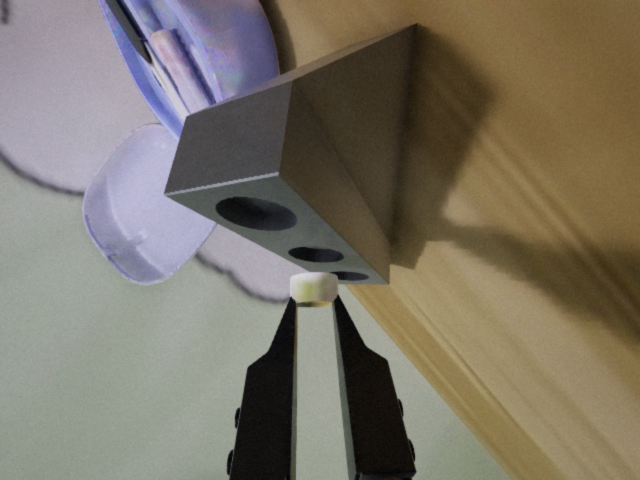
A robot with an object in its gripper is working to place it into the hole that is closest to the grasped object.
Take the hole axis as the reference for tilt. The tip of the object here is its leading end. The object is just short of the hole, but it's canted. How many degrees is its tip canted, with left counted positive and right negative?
+7°
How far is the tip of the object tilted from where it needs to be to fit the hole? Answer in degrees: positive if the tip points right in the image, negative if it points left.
-7°
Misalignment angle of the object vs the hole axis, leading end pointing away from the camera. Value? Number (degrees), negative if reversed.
2
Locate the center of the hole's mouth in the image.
(316, 255)
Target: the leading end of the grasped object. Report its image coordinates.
(313, 277)
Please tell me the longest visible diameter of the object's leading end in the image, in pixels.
47 px
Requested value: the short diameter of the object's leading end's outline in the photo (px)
10 px
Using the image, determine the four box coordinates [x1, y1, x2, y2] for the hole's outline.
[288, 246, 344, 262]
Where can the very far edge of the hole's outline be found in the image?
(315, 262)
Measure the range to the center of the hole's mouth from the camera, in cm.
11.8 cm
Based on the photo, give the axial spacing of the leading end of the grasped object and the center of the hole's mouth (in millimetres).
9.6 mm
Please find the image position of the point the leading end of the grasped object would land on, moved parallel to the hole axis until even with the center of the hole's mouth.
(315, 255)
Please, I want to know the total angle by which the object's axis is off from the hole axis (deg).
7 degrees
